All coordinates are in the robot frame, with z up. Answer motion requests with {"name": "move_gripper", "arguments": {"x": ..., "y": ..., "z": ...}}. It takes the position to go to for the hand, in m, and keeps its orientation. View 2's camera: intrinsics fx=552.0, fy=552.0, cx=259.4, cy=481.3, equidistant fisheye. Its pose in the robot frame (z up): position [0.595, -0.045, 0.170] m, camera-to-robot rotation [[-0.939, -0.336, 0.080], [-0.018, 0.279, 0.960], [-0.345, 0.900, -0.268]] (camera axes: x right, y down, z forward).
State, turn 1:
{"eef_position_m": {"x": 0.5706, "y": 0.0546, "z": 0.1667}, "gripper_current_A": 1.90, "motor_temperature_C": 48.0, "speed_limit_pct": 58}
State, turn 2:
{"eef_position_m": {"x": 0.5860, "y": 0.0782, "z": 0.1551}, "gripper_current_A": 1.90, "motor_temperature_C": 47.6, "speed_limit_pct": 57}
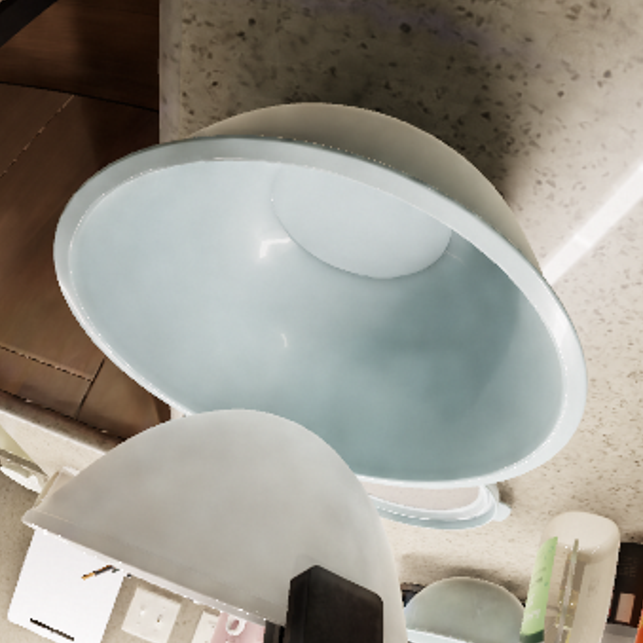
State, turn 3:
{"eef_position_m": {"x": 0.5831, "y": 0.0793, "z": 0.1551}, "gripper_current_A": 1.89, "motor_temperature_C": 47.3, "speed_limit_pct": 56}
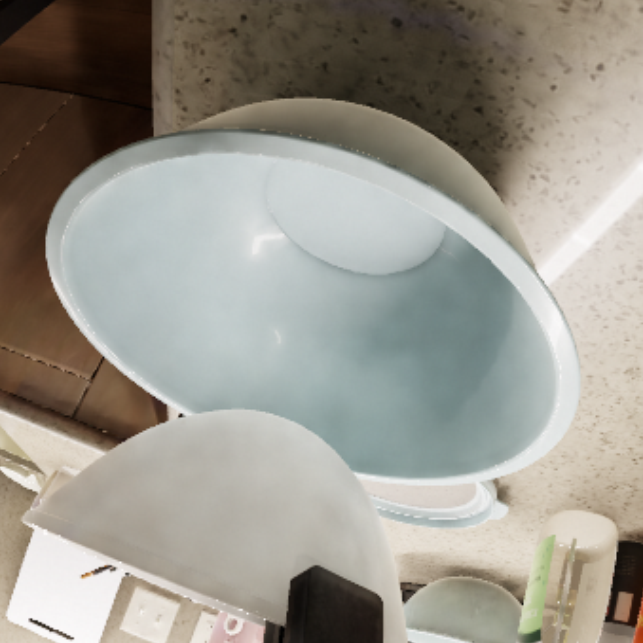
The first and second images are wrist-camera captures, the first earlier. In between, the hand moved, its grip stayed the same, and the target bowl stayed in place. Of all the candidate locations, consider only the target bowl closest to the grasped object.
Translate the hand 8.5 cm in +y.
{"name": "move_gripper", "arguments": {"x": 0.5831, "y": 0.1643, "z": 0.1551}}
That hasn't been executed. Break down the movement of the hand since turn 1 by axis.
{"x": 0.0125, "y": 0.0247, "z": -0.0116}
